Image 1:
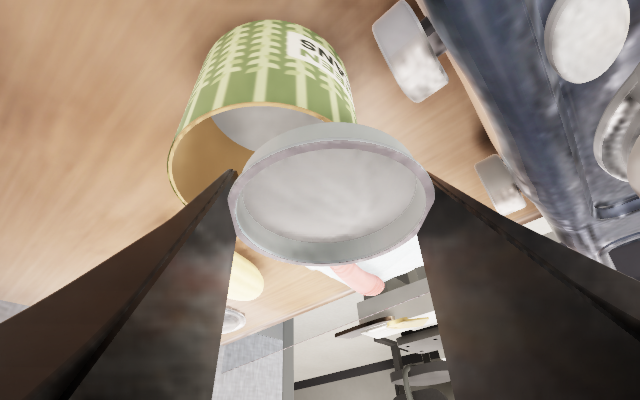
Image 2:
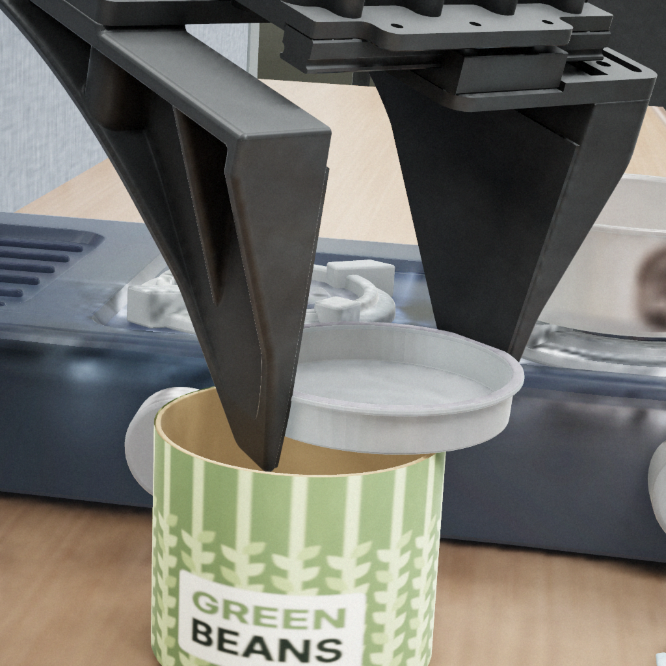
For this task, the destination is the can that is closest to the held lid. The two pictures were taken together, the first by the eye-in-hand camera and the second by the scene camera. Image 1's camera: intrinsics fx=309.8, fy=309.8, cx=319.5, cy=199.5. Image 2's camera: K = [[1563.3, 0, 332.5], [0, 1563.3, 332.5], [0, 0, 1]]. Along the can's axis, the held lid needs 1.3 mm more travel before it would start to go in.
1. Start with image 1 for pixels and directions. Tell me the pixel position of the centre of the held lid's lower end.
(329, 193)
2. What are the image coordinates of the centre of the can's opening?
(270, 186)
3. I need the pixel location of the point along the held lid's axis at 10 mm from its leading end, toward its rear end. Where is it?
(331, 217)
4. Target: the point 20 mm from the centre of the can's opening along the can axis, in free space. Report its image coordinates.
(268, 237)
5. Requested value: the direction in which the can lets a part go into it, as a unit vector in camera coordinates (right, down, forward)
[-0.06, -0.77, 0.64]
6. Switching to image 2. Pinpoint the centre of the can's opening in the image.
(300, 424)
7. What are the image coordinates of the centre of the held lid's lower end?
(376, 408)
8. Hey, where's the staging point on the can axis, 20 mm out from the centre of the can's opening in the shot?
(305, 335)
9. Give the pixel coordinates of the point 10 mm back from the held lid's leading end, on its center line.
(379, 365)
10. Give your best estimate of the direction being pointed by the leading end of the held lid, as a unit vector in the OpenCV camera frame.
[-0.05, 0.96, 0.28]
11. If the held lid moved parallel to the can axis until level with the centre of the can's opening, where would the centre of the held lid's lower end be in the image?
(376, 413)
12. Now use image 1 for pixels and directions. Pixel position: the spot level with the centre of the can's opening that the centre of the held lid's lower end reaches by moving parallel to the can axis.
(328, 190)
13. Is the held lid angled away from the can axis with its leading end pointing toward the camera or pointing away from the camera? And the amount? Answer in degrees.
toward, 0.5 degrees
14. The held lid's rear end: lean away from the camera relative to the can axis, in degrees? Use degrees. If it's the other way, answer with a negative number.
+0.5
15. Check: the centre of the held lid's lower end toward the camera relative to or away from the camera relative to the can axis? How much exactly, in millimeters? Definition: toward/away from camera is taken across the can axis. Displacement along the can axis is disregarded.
away, 2.7 mm
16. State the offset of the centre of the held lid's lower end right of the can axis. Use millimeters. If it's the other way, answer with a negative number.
+19.2
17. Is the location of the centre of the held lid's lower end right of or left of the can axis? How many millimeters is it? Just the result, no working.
right, 19.2 mm
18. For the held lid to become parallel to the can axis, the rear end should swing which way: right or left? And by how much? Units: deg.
right, 0.6 degrees
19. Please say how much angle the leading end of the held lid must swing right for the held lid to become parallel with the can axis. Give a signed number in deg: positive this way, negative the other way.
-0.6
